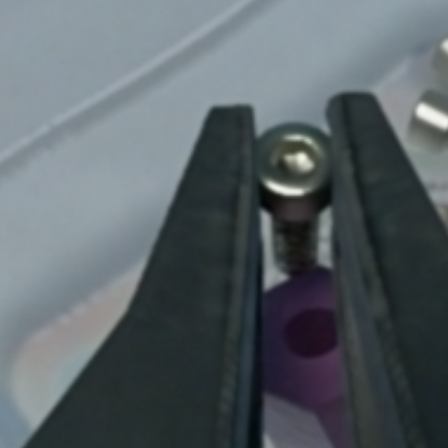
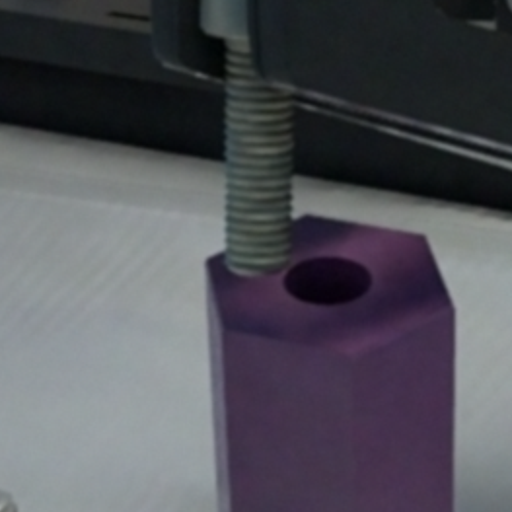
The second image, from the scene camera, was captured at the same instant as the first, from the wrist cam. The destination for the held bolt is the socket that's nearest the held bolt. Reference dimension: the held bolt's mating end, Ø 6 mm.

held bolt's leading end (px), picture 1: (295, 258)
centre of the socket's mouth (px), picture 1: (313, 332)
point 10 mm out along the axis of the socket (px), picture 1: (295, 290)
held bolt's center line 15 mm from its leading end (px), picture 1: (294, 207)
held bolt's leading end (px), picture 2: (258, 269)
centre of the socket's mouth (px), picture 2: (327, 280)
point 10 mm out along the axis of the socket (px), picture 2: (325, 186)
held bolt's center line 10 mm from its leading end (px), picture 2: (259, 157)
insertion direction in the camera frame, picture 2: [0.02, 0.88, 0.48]
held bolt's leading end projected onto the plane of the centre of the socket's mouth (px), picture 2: (260, 321)
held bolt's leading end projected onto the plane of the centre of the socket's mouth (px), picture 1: (305, 282)

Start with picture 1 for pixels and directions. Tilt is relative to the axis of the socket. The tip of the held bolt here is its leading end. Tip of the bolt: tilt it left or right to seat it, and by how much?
Right by 8.3°

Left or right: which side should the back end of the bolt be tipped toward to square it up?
Left

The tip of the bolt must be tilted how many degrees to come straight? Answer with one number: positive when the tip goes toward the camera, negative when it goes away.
+17.3°

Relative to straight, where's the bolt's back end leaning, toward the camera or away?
It's leaning toward the camera.

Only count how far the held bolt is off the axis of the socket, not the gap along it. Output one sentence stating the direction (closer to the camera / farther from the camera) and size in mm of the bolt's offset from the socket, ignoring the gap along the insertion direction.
The bolt is 8.7 mm farther from the camera.

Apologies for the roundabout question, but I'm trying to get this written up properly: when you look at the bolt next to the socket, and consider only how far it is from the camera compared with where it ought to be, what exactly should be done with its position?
Move it closer to the camera

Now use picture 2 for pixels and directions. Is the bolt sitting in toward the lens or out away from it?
in

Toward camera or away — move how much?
6.4 mm away from the camera.
